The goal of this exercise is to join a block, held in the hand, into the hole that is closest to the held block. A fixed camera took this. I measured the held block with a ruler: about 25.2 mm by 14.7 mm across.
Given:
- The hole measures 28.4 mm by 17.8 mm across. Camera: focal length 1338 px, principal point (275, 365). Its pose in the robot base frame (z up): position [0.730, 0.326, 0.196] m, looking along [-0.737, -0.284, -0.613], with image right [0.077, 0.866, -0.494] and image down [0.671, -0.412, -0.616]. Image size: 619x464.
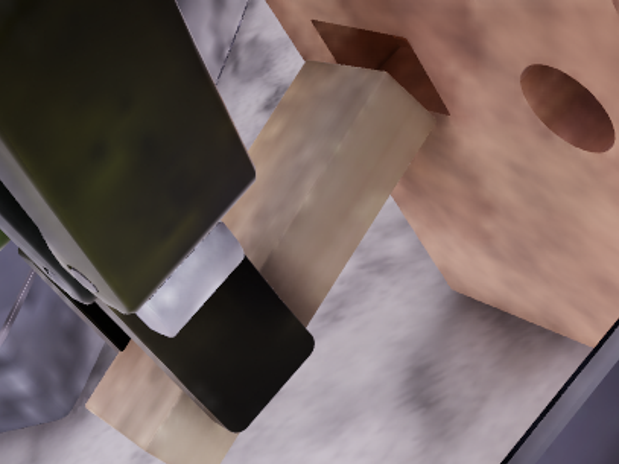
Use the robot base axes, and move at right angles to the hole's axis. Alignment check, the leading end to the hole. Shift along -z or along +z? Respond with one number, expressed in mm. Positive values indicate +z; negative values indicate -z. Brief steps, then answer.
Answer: Move right ≈ -1.7 mm, along [0.45, 0.31, -0.84]
Move to the far side ≈ -0.5 mm, along [-0.69, -0.47, -0.55]
z: -1.7 × -0.84 + -0.5 × -0.55 = 1.7 mm
Answer: +1.7
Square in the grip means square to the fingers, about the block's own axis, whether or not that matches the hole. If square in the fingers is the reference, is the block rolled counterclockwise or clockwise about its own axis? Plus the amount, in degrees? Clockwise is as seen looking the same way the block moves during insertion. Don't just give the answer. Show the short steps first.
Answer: Across its leading end, its midline runs from (344, 63) to (396, 112)
Square in the fingers, that would run from (344, 64) to (395, 111)
So it's rolled about 1° counterclockwise
Answer: 1 degree counterclockwise
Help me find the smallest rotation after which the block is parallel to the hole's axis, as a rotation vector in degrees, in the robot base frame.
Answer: [-10, -7, -1]
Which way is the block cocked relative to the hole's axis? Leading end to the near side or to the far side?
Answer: near side
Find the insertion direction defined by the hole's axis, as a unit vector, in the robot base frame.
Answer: [-0.57, 0.82, 0.00]
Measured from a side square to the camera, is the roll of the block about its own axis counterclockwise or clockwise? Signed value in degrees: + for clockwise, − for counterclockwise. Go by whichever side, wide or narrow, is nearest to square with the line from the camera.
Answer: +33
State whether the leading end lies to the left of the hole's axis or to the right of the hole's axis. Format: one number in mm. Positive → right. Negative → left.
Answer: +1.7
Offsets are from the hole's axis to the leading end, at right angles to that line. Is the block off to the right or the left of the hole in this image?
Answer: The right
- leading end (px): (370, 88)
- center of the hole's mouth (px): (378, 66)
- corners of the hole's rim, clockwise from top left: (309, 18), (406, 37), (451, 116), (354, 91)
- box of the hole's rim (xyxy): [309, 18, 451, 116]
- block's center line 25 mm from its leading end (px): (296, 205)
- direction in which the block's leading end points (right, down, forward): [0.53, -0.84, 0.06]
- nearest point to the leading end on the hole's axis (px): (364, 80)
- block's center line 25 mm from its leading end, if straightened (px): (277, 185)
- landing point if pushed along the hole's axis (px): (384, 74)
